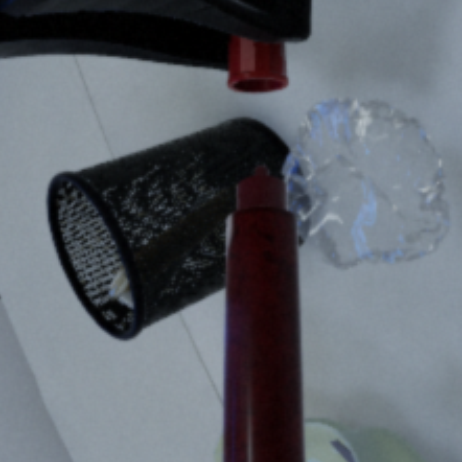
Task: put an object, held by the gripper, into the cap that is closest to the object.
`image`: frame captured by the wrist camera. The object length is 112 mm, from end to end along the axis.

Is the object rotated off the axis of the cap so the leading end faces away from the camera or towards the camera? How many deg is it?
22° away
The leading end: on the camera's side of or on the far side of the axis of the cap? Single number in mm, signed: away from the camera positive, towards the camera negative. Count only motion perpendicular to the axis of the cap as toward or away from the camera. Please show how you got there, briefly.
Leading end at (262, 166), cap at (258, 85)
Gap along the axis ≈ 20.4 mm
Pushed straight in, it lands at (258, 74)
Its miss has a component of 11.2 px towards the camera
Scale that way ≈ 1.15 px/mm
Offset = 11.2 / 1.15 = 9.7 mm
So: -9.7
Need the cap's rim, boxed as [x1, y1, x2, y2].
[232, 78, 283, 91]
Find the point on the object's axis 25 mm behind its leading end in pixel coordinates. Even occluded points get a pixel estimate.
(262, 274)
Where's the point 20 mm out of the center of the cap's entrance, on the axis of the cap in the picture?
(260, 170)
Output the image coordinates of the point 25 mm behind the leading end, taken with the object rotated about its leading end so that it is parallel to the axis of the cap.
(266, 282)
